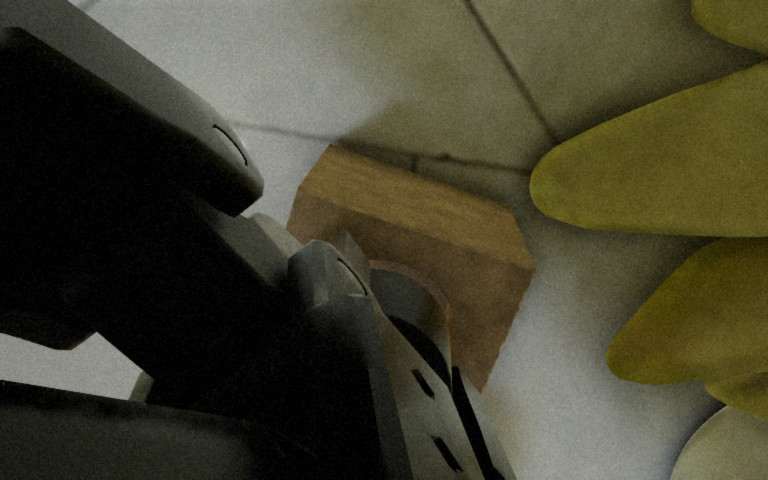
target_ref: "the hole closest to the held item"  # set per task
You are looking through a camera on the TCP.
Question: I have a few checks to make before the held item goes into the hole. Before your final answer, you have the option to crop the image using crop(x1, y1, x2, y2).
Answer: crop(200, 100, 580, 480)
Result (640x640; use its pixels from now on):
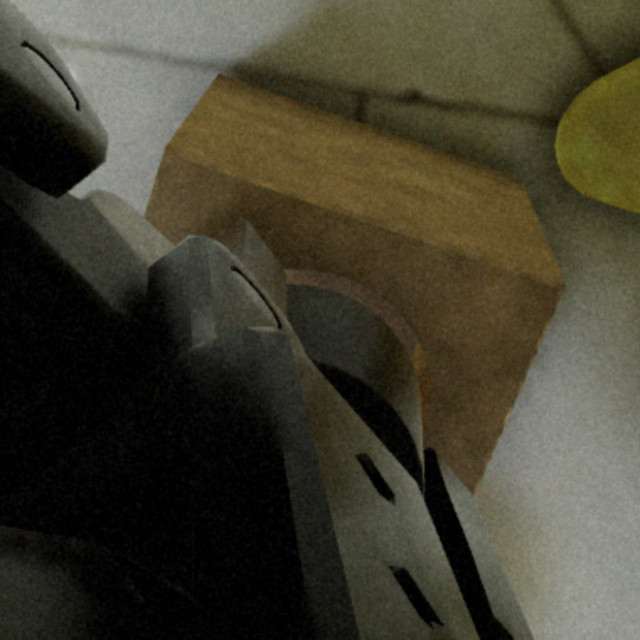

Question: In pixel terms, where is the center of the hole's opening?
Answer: (298, 393)

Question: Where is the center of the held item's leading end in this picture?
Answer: (294, 402)

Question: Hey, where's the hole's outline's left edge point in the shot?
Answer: (166, 373)

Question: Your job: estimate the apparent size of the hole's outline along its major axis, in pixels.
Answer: 267

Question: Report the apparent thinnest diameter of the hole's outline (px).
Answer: 239

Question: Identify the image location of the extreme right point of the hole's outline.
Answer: (430, 414)

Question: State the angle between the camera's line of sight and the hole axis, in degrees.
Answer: 25

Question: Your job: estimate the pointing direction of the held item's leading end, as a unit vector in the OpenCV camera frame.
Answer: [0.05, -0.23, 0.97]

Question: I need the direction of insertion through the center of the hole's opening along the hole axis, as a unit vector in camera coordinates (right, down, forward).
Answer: [0.06, -0.30, 0.95]

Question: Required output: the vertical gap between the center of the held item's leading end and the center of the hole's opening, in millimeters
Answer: 16

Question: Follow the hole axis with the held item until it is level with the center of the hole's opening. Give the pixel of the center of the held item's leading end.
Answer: (303, 343)

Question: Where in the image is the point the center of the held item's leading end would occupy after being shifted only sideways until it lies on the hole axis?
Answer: (289, 457)

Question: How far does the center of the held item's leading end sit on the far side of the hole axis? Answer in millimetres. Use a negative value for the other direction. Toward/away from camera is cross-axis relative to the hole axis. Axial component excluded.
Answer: -7

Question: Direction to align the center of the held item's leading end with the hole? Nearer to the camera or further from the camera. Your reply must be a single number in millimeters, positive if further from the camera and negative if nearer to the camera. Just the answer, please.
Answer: 7

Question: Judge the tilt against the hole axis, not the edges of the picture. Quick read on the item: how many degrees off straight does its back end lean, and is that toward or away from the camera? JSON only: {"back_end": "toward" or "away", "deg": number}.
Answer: {"back_end": "toward", "deg": 4}

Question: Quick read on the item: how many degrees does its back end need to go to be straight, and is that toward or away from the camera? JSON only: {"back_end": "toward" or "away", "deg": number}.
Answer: {"back_end": "away", "deg": 4}

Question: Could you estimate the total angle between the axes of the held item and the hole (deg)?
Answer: 4
